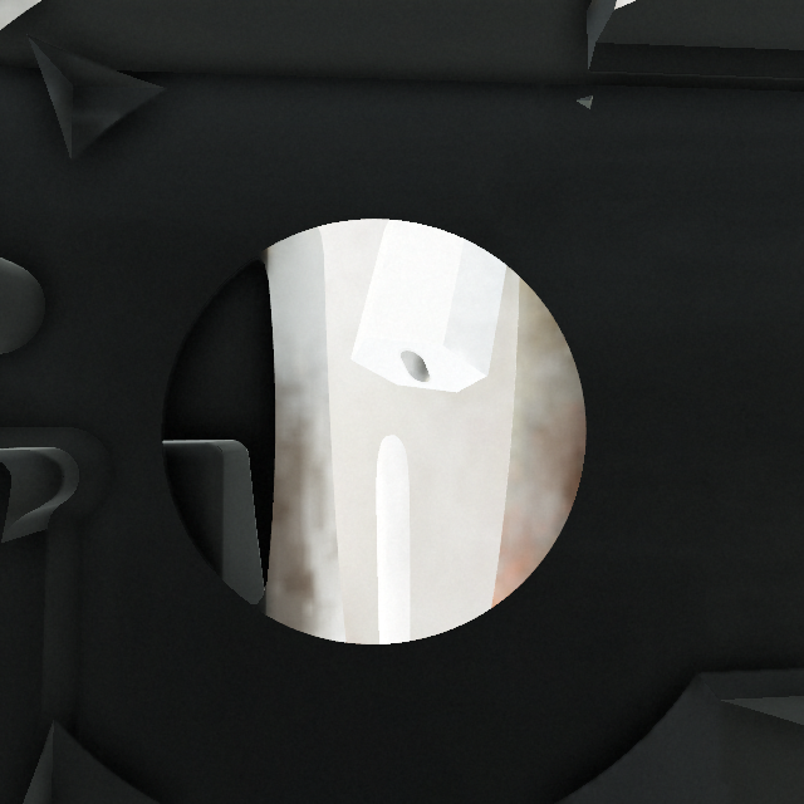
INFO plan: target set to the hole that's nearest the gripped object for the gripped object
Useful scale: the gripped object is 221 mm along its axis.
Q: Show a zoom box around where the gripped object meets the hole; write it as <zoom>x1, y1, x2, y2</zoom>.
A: <zoom>200, 270, 600, 670</zoom>
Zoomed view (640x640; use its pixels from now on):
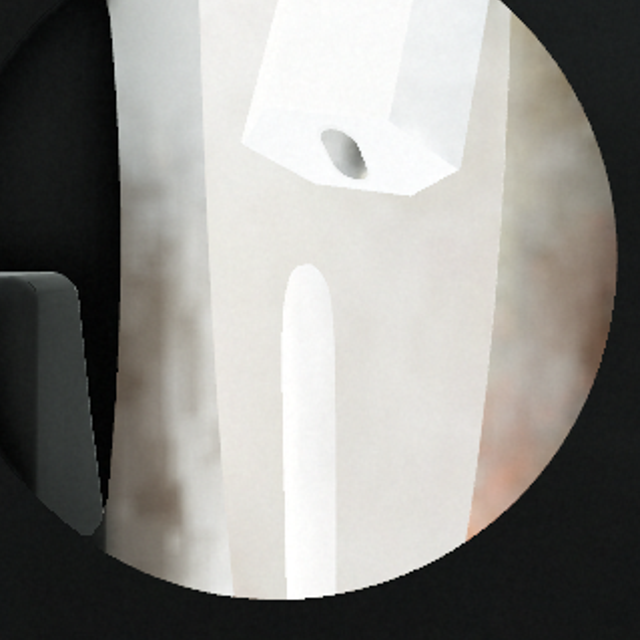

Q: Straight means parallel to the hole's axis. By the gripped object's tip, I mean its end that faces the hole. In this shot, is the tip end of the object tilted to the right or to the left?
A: It's tilted to the left.

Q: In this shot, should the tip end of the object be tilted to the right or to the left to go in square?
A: It should be tilted to the right.

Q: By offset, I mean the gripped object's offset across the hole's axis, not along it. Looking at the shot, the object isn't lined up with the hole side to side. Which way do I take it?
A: Right

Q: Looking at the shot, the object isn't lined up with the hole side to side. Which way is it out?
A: Left

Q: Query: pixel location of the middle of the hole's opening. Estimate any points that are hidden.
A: [345, 156]

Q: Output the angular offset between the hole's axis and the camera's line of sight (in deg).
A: 70°

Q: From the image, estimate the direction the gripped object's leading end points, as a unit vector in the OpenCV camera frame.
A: [-0.02, -0.96, 0.27]

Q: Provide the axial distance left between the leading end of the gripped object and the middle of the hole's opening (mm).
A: 19 mm

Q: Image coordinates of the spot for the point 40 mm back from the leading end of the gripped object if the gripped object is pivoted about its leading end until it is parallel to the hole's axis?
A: [250, 532]

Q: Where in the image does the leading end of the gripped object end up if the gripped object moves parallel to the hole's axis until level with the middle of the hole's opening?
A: [333, 154]
